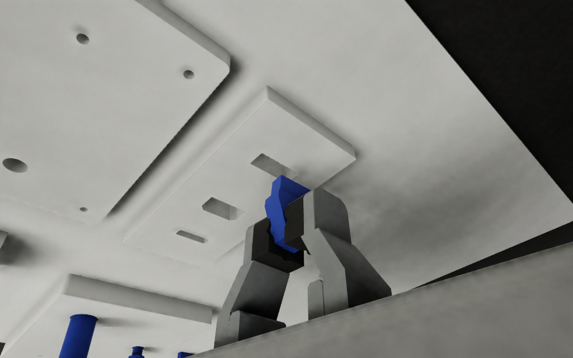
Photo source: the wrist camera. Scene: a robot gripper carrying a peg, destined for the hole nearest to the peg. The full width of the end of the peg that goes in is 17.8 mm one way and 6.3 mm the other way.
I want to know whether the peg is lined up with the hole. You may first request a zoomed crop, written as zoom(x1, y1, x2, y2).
zoom(220, 110, 340, 230)
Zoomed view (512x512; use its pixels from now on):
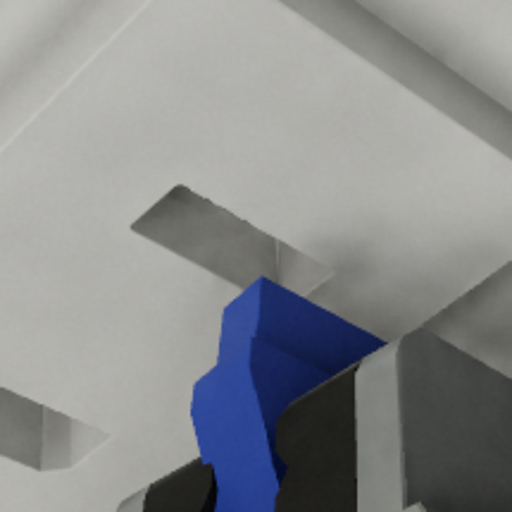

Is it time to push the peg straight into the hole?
No. Swing the peg's rear end 8 degrees to the right, pivoting on its leading end. Roll it 6 degrees clockwise, as seen from its rear end. Shift the peg 7.3 mm to the left and 1.0 mm nearer to the camera. Then push it straight in.

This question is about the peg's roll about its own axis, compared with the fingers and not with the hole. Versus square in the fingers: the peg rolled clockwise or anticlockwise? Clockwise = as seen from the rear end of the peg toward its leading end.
anticlockwise
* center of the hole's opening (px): (234, 251)
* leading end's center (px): (317, 332)
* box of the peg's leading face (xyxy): [222, 275, 410, 385]
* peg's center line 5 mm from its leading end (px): (315, 374)
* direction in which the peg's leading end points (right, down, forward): [0.06, -0.76, 0.65]
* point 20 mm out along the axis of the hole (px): (247, 414)
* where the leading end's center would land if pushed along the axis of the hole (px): (307, 250)
